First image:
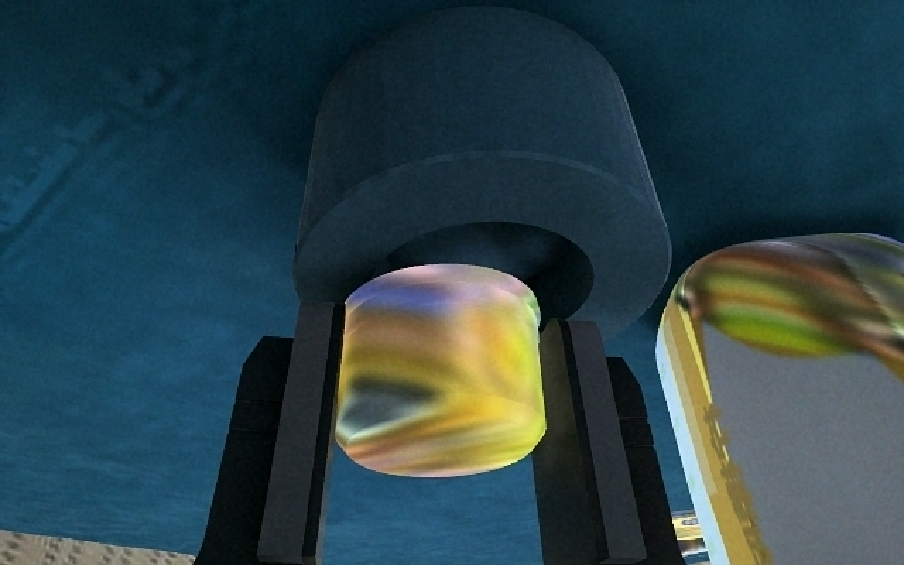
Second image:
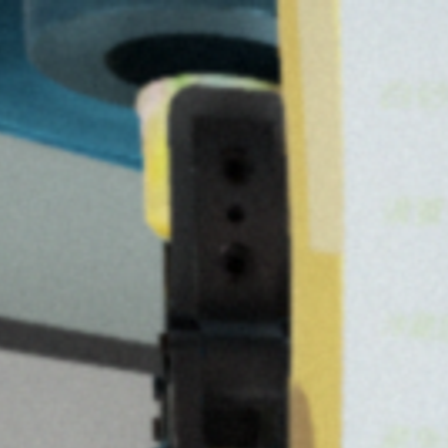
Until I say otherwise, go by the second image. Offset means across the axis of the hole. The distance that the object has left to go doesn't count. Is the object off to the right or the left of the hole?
It's off to the right.

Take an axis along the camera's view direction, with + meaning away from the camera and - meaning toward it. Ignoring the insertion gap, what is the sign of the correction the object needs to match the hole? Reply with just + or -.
-

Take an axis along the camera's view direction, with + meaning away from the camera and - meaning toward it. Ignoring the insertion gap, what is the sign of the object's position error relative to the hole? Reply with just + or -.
+

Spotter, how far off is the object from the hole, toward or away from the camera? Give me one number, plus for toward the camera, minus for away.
-7 mm
